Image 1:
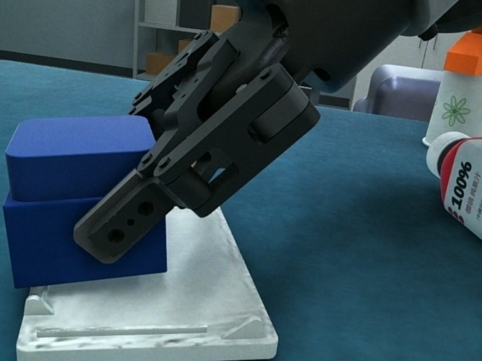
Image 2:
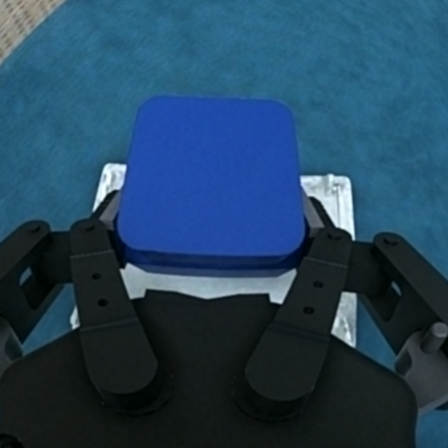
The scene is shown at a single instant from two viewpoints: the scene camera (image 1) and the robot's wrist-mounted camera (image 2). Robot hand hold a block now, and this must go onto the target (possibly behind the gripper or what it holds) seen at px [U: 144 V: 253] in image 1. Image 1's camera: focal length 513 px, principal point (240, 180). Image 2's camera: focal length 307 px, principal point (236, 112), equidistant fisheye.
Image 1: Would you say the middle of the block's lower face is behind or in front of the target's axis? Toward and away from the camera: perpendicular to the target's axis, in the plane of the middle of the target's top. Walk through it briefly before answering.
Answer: Bottom at (93, 246), target at (144, 253)
Gap along the axis ≈ 6.8 mm
Pushed straight on, it lands at (93, 258)
Its miss has a component of 4.0 px toward the viewer
Scale that way ≈ 1.0 px/mm
Offset = 4.0 / 1.0 = 4.0 mm
Answer: in front

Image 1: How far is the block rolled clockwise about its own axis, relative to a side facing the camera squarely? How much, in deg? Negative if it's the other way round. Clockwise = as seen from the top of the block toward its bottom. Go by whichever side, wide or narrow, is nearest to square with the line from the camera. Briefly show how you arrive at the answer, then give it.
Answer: Across its bottom, its midline runs from (23, 252) to (159, 239)
Square to the camera, that would run from (23, 253) to (159, 238)
So it's rolled about 2° clockwise
Answer: +2

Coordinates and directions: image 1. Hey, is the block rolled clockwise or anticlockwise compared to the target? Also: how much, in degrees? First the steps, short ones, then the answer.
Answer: Across its bottom, its midline runs from (23, 252) to (159, 239)
Matched to the target, that would run from (23, 251) to (159, 240)
So it's rolled about 2° anticlockwise
Answer: 2° anticlockwise

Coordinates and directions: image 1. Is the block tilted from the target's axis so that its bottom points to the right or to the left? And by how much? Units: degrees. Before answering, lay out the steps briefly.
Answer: Bottom at (93, 246)
50 mm back along its center line: (85, 148)
If it were straight, that would be at (94, 148)
The difference has a component of 8.7 px to the left
At about 2.3 px/mm, that's 8.7 / 2.3 = 3.8 mm
Its top leans asin(3.8 / 50) = 4° that way, so its bottom points to the right
Answer: 4° right

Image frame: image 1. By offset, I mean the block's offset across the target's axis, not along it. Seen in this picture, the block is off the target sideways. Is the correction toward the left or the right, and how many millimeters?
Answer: Toward the right, 24.6 mm

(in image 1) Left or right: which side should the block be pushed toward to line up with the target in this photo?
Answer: right
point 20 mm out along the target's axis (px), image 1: (145, 218)
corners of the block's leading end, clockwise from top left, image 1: (30, 223), (152, 213), (167, 272), (14, 289)
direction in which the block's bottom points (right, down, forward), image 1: [-0.03, 0.93, 0.36]
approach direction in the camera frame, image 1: [-0.11, 0.93, 0.35]
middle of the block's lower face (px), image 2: (213, 214)
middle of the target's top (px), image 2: (217, 264)
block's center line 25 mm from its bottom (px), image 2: (213, 198)
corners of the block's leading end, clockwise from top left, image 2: (158, 156), (273, 160), (279, 277), (145, 272)
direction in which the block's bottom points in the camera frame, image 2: [-0.06, 0.58, 0.81]
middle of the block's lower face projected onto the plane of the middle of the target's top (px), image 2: (214, 217)
